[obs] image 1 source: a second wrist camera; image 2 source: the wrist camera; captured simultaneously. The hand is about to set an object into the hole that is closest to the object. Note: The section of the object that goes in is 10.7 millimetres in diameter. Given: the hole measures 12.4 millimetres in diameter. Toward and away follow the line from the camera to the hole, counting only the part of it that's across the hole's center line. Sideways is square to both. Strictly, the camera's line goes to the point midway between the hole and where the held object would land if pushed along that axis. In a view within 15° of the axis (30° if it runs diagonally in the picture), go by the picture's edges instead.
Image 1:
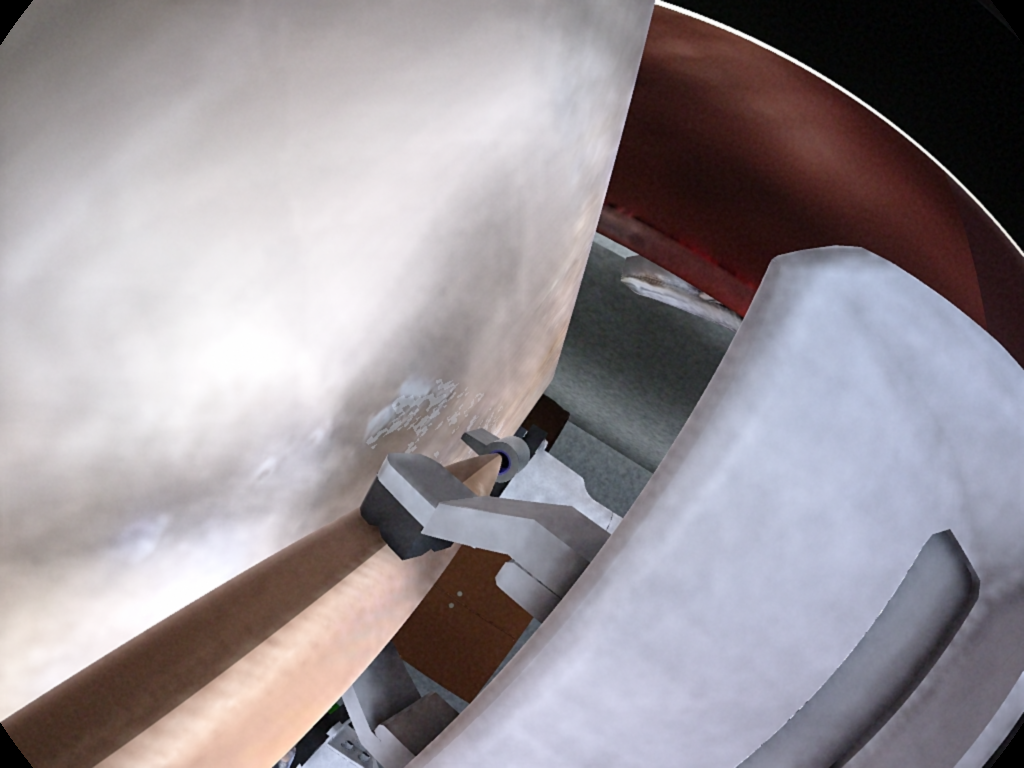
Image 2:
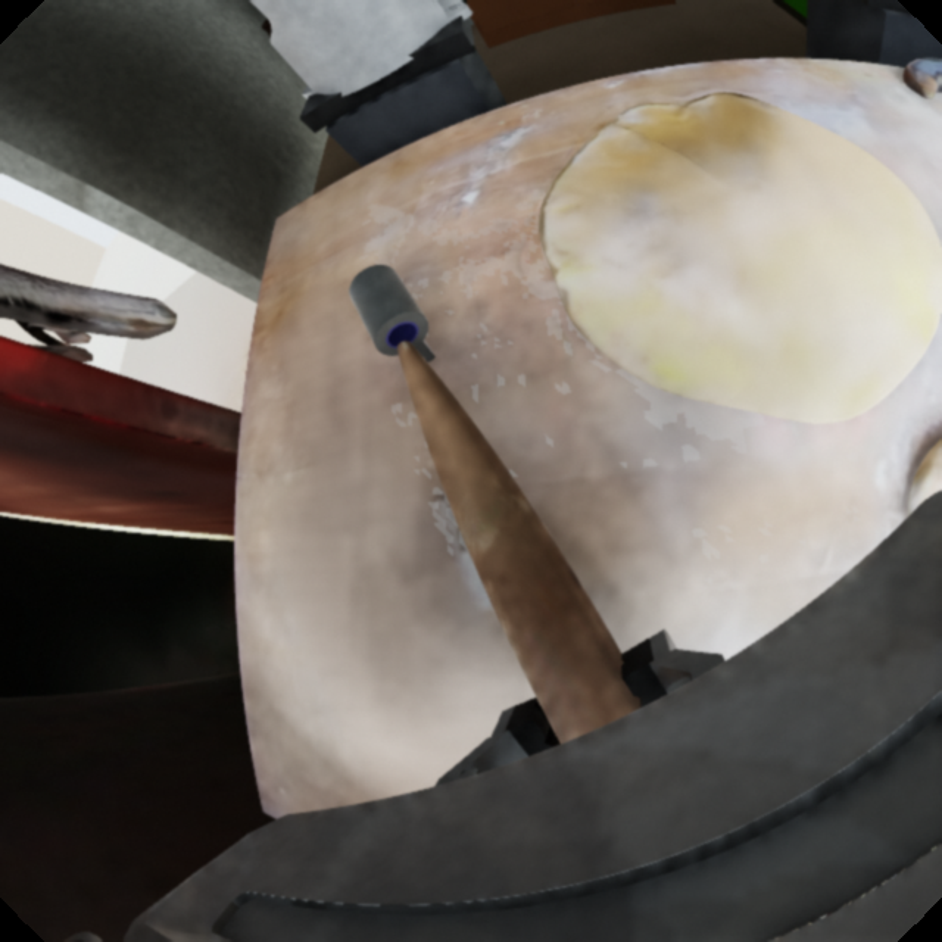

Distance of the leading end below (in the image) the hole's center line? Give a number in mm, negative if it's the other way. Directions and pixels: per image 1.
-2.4
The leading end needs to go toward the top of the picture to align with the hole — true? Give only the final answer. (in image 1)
no
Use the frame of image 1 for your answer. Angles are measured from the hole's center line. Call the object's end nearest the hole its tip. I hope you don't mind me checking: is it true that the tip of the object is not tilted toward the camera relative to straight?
Yes
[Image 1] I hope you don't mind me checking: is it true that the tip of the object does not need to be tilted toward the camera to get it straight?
No
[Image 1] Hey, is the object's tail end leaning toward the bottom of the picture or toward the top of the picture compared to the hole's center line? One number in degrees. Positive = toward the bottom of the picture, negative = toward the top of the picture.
3
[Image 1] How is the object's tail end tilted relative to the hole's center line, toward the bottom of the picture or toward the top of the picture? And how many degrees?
down, 3°
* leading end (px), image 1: [496, 458]
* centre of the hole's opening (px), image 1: [498, 462]
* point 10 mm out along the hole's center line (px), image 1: [493, 465]
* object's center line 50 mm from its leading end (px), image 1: [475, 477]
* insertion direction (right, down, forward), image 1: [0.22, 0.03, 0.98]
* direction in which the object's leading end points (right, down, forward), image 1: [0.16, 0.00, 0.99]
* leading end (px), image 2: [403, 344]
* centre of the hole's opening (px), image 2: [402, 335]
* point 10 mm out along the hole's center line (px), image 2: [411, 351]
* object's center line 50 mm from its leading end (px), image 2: [452, 437]
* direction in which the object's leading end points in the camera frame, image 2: [-0.43, -0.80, 0.42]
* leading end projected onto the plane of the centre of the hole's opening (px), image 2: [400, 340]
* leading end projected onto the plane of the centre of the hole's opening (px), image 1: [498, 457]
